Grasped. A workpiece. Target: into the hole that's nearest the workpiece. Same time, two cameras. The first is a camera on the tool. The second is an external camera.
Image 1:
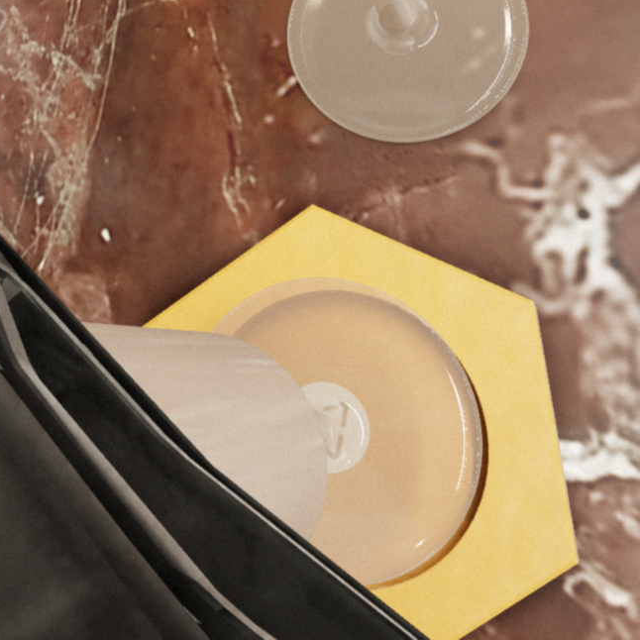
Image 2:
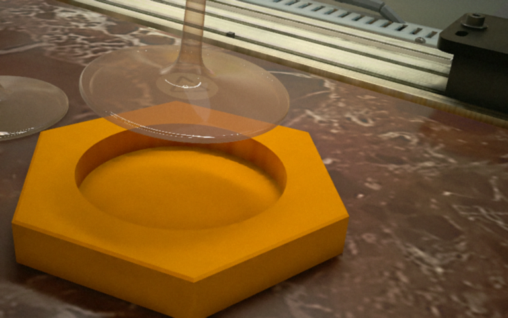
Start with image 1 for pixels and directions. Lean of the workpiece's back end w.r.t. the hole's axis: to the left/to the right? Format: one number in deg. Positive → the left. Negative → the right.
1

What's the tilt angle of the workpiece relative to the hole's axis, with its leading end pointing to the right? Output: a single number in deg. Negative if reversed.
1

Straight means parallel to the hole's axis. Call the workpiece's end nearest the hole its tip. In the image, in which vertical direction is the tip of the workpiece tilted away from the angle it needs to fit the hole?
Up

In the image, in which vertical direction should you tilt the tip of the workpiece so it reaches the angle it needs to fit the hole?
Down

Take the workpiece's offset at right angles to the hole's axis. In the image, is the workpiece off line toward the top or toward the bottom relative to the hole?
Toward the top

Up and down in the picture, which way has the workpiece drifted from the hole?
Up
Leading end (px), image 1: [326, 426]
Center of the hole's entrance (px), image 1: [336, 434]
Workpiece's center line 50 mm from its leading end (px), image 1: [278, 439]
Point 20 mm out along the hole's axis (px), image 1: [321, 432]
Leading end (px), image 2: [186, 90]
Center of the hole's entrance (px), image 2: [183, 169]
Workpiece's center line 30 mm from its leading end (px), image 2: [195, 4]
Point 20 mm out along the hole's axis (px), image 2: [184, 118]
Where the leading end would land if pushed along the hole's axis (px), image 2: [184, 164]
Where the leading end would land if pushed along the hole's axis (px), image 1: [348, 430]

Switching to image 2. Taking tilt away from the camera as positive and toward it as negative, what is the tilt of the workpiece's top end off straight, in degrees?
-3°

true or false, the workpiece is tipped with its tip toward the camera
false
